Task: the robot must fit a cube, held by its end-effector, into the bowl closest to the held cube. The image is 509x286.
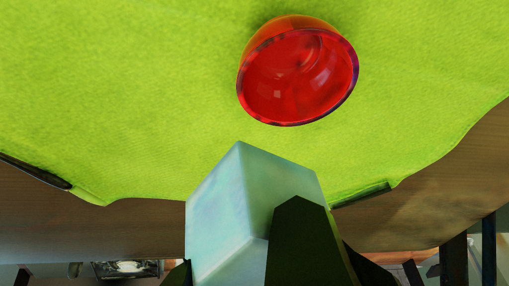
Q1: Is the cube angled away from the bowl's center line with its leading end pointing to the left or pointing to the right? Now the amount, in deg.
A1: Left, 2.6°
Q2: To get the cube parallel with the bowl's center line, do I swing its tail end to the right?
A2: No
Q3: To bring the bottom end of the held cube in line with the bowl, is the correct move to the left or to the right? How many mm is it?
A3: Right, 20.5 mm
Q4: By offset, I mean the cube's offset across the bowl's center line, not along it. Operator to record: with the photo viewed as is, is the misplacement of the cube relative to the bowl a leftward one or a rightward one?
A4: Leftward
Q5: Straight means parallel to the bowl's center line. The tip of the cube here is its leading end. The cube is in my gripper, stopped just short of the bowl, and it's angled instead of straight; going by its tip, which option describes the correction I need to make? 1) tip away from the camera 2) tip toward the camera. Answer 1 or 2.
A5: 2
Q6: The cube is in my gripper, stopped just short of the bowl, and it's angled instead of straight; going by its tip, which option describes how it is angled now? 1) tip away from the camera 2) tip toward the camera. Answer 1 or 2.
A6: 1
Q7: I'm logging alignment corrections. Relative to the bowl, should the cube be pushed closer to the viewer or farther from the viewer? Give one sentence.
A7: It should be pushed farther from the viewer.
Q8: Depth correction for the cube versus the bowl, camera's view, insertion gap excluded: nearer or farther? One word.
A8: farther
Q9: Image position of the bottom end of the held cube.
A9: (249, 184)
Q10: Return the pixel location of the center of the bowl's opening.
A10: (297, 85)
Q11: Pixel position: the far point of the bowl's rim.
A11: (302, 121)
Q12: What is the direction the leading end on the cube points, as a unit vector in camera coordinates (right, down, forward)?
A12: [-0.14, -0.70, 0.70]
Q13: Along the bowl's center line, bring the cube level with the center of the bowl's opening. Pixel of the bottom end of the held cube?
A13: (235, 62)
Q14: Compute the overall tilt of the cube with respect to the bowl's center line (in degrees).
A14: 5.3°
